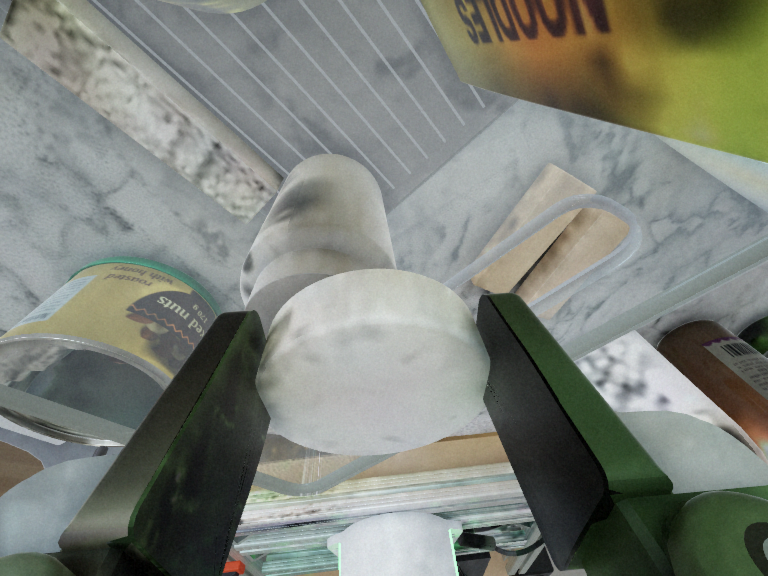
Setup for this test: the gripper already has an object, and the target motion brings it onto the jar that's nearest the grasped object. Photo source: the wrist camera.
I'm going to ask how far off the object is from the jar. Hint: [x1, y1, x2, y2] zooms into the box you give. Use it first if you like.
[210, 90, 610, 490]
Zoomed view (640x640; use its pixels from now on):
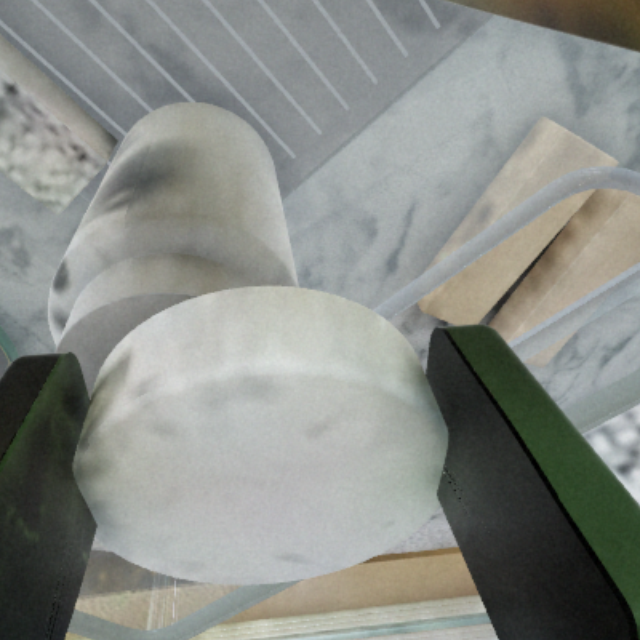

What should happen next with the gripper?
Swing the object's tail end 2.2° towards the camera, pivoting on its leading end. Shift the object 0.0144 m left and 0.0106 m away from the camera. Then guide it straight on.

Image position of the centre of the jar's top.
(172, 387)

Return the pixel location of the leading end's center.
(261, 416)

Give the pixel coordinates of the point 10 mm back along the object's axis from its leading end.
(265, 476)

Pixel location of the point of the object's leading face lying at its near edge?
(278, 282)

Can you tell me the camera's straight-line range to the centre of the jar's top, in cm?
9.4 cm

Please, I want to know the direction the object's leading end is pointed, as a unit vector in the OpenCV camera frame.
[-0.07, -0.62, 0.78]

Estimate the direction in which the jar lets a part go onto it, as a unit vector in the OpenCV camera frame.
[-0.08, -0.59, 0.80]

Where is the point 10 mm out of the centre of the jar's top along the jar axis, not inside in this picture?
(166, 431)

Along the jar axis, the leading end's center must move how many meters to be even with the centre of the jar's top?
0.0164 m

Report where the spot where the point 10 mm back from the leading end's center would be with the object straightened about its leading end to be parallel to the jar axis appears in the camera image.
(266, 474)

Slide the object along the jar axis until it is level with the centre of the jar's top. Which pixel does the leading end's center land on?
(256, 344)
